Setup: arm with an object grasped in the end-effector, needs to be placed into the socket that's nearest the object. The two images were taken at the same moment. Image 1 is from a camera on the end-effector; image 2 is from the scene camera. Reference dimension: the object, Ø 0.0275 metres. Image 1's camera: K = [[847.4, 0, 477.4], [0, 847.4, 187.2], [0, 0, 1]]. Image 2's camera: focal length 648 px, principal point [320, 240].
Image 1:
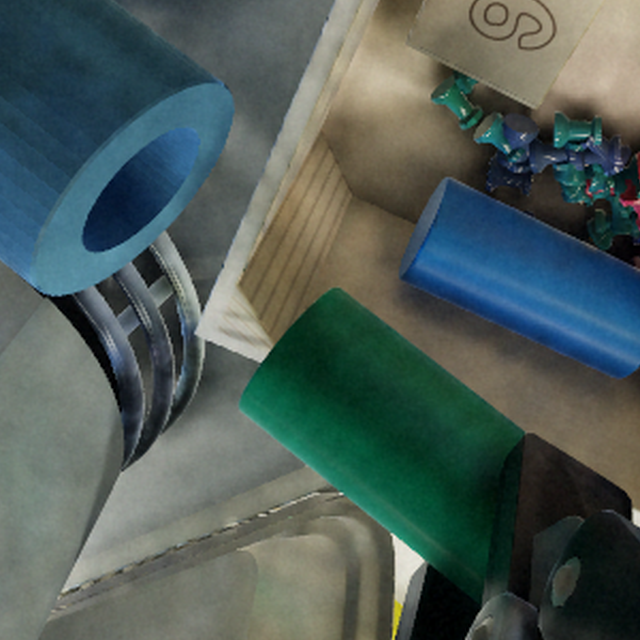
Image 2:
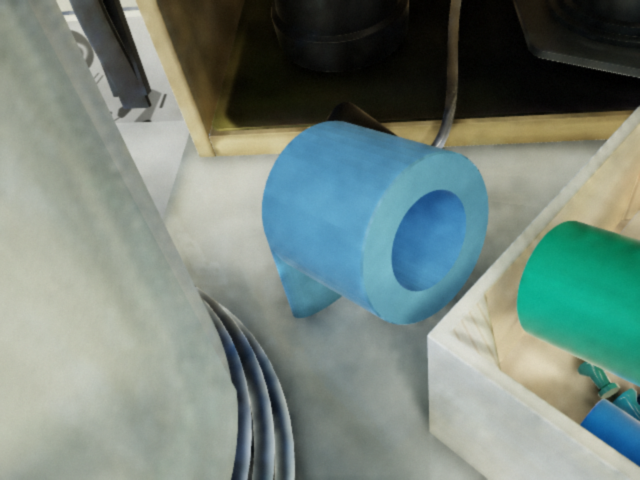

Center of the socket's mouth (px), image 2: [430, 241]
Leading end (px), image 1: [289, 345]
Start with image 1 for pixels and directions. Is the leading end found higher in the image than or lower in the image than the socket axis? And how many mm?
6.1 mm lower
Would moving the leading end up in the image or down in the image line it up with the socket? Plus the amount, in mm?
6.1 mm up
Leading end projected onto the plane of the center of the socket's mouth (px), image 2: [421, 225]
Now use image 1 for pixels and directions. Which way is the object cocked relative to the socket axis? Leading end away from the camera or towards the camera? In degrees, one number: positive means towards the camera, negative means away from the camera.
-1
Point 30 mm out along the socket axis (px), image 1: [267, 285]
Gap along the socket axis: 40.9 mm
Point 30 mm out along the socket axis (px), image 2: [521, 279]
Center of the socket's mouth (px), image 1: [144, 190]
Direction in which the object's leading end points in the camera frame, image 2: [-0.61, -0.29, 0.73]
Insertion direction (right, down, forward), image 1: [-0.80, -0.60, 0.07]
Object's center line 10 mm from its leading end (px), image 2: [594, 294]
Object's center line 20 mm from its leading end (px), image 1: [376, 414]
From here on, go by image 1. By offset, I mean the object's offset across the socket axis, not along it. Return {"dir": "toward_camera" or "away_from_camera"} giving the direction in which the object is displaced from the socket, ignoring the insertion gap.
{"dir": "toward_camera"}
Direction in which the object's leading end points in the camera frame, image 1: [-0.80, -0.60, 0.09]
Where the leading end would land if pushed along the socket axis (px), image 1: [115, 210]
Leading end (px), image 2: [553, 278]
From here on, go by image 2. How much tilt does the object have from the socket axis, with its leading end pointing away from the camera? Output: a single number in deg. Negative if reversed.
1
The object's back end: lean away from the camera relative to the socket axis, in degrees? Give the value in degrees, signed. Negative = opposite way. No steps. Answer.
-1
